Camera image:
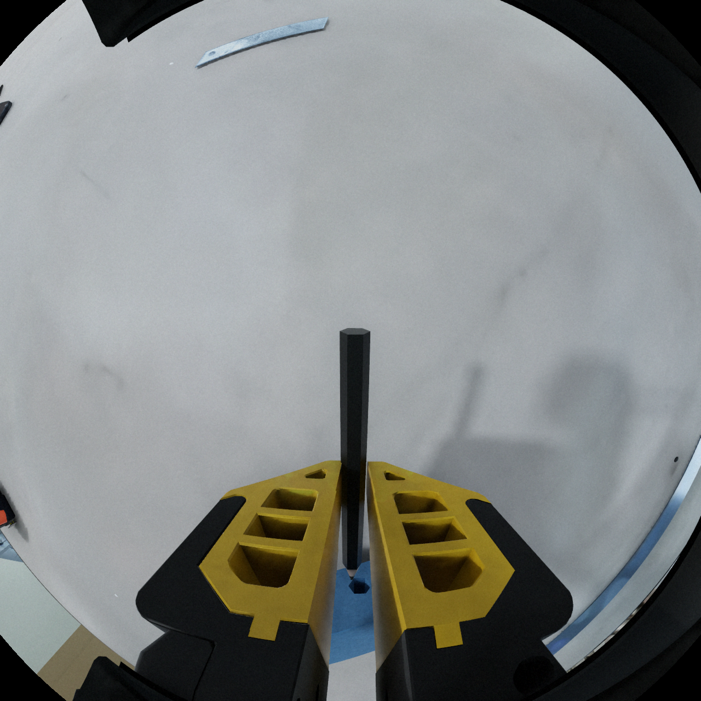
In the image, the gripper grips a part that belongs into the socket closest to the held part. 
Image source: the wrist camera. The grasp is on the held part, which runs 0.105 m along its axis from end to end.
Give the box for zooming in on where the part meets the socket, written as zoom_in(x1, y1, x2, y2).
zoom_in(310, 520, 410, 620)
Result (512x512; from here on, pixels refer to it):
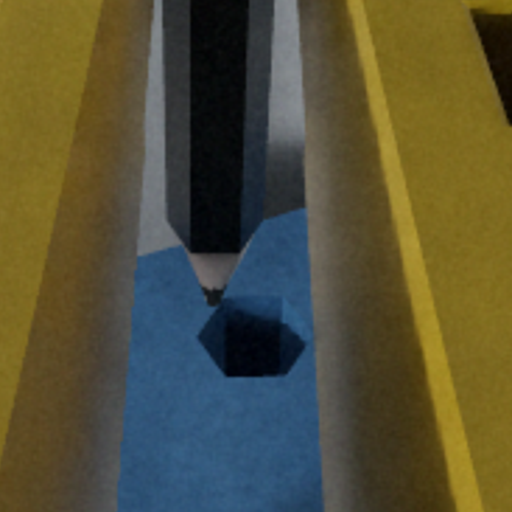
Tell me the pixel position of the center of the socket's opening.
[255, 335]
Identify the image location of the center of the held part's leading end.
[213, 301]
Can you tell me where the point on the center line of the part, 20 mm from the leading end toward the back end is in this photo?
[215, 171]
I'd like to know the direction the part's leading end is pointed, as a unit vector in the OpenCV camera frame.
[-0.01, 0.95, 0.30]
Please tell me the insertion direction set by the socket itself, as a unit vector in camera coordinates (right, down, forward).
[0.00, 0.96, 0.29]
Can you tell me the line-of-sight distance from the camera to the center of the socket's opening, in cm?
15.3 cm
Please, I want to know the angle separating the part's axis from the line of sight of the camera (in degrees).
31
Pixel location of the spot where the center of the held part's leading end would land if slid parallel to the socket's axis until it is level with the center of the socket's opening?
[213, 356]
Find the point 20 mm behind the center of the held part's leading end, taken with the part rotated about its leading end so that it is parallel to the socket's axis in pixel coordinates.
[212, 171]
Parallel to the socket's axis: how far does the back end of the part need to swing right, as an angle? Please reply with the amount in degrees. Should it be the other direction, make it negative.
-1
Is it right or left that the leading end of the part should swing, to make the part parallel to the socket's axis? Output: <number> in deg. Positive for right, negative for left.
1
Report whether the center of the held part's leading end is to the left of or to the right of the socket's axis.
Left
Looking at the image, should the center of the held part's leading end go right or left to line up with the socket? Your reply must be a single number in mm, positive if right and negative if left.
3.6
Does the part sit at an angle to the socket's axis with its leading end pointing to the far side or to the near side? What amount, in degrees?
0°
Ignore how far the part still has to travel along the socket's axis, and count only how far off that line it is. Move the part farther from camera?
Yes
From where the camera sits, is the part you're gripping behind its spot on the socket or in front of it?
In front
